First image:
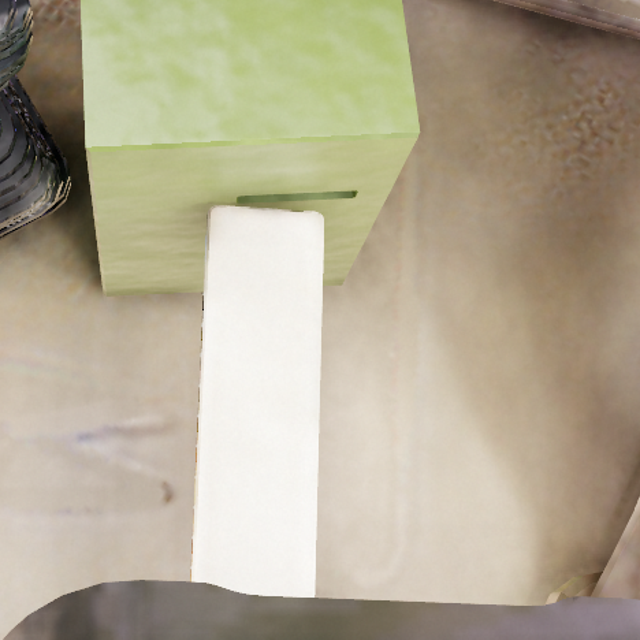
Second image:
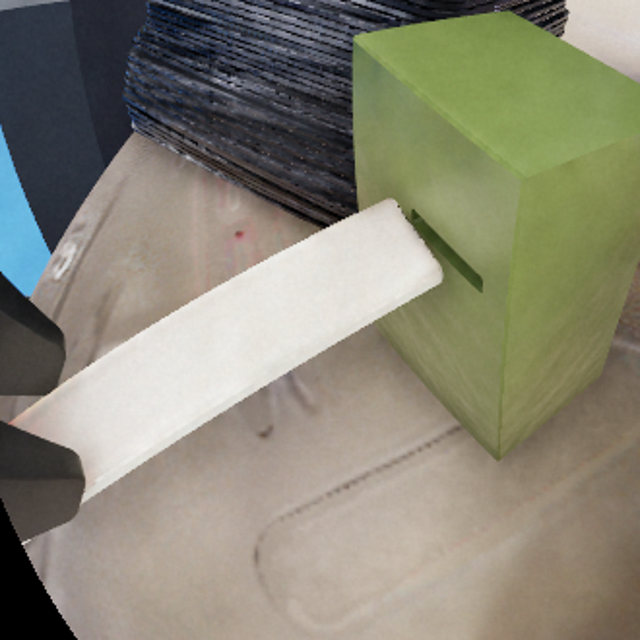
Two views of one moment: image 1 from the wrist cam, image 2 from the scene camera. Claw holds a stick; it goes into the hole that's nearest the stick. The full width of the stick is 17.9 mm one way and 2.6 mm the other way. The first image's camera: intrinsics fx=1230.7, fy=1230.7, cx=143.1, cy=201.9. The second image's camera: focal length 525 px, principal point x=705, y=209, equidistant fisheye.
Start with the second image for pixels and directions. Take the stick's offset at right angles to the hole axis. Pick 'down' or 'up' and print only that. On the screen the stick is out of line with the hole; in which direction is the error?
up
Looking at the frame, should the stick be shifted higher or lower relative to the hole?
Lower
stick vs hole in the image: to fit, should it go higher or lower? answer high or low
low
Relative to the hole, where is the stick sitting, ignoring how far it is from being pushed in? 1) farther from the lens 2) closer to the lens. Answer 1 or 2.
1
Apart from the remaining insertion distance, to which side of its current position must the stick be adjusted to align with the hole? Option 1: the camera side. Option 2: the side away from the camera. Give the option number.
1
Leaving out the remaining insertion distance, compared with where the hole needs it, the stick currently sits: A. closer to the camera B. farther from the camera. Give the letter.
B
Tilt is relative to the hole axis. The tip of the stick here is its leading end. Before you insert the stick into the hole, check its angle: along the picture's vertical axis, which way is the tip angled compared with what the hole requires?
Up
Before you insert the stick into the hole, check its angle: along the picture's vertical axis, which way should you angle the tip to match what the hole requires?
Down
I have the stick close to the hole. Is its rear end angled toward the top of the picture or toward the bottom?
Bottom
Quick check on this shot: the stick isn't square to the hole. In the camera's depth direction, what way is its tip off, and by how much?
Toward the camera, 11°
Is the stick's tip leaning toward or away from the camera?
It's leaning toward the camera.
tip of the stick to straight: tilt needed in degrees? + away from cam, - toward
+11°
